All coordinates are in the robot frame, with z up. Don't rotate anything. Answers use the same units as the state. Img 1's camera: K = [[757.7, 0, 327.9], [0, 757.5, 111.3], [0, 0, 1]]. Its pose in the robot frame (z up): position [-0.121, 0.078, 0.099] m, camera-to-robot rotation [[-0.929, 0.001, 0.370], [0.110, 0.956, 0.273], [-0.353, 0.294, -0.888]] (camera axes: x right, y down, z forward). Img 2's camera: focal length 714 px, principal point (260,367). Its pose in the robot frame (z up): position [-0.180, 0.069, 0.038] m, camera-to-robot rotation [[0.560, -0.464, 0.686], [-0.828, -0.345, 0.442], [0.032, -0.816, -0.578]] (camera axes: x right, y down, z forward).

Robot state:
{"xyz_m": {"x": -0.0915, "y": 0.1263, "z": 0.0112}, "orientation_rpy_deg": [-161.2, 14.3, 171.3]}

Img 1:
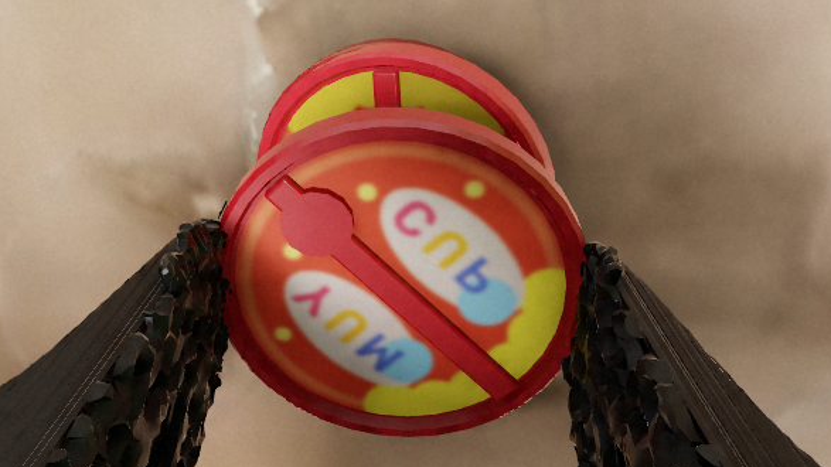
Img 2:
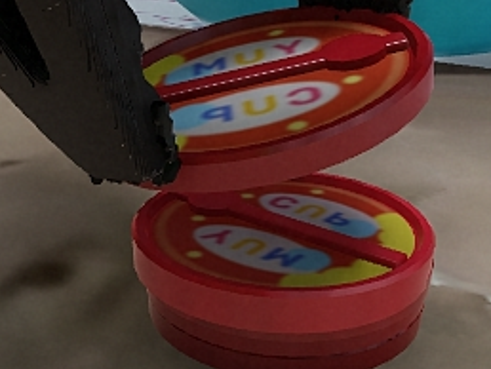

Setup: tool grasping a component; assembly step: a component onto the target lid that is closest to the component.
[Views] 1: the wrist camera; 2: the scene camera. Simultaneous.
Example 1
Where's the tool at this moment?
{"x": -0.0915, "y": 0.1263, "z": 0.0112}
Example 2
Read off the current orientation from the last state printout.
[-161.2, 14.3, 171.3]
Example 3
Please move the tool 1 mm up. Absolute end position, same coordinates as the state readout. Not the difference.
{"x": -0.0915, "y": 0.1263, "z": 0.0122}
